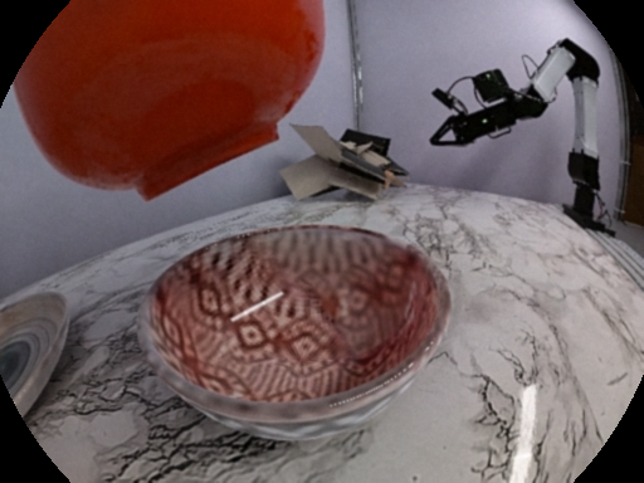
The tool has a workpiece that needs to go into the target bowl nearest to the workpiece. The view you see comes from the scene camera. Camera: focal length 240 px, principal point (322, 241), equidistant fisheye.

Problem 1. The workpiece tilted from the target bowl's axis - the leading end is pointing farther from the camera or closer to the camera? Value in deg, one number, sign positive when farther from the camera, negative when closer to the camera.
1

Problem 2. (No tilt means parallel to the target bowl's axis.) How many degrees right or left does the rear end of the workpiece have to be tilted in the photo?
16° right.

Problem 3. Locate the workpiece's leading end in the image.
(211, 168)

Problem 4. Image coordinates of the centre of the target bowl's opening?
(288, 269)

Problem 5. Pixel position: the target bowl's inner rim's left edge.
(150, 292)

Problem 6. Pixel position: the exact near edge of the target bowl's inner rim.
(347, 390)

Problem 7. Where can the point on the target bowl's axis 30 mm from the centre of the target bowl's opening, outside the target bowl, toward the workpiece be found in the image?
(280, 191)

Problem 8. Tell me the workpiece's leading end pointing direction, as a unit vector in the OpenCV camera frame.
[0.31, 0.85, 0.43]

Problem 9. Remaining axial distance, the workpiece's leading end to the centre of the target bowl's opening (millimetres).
41 mm

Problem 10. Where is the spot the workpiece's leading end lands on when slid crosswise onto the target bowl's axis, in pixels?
(277, 160)

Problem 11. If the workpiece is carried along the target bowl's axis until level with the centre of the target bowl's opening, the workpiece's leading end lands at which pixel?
(228, 271)

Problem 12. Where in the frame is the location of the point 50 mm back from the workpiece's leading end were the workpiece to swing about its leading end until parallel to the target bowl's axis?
(207, 42)

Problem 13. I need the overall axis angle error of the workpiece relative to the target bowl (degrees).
16°
